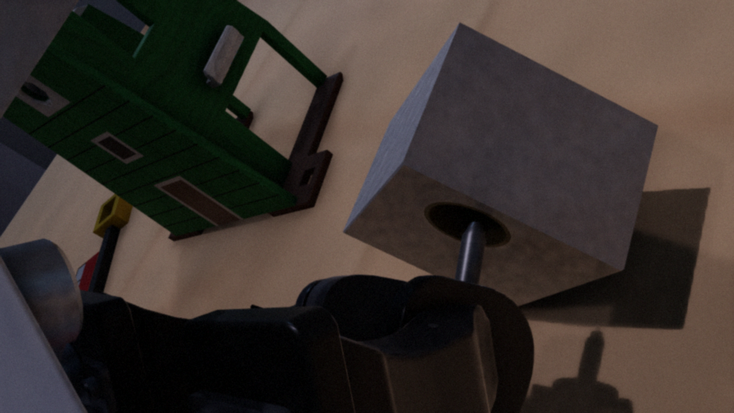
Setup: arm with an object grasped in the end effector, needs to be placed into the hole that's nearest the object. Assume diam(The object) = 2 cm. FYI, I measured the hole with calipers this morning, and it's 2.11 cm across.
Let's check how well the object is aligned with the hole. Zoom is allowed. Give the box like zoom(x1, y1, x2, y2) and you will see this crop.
zoom(380, 130, 560, 310)
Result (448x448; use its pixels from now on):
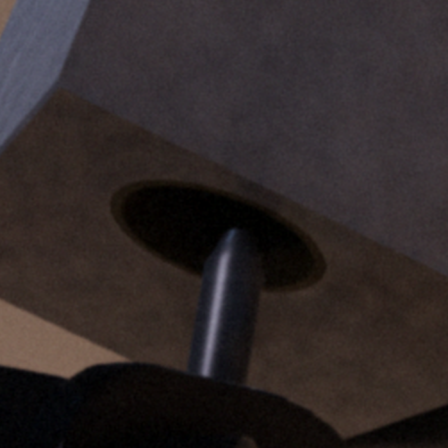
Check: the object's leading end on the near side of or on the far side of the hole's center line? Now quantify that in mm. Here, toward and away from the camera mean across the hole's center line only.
7.1 mm to the near side
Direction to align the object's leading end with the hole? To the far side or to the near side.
Far side
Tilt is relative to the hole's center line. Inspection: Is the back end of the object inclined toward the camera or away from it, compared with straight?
The back end is inclined 7° away from the camera.
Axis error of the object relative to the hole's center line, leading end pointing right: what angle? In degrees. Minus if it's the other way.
-9
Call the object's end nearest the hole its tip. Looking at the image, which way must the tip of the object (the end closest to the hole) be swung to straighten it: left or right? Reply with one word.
right
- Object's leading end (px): (240, 231)
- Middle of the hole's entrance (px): (216, 238)
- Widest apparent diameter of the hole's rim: 202 px
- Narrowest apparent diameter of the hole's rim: 81 px
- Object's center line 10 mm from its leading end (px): (224, 326)
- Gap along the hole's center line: 1.5 mm
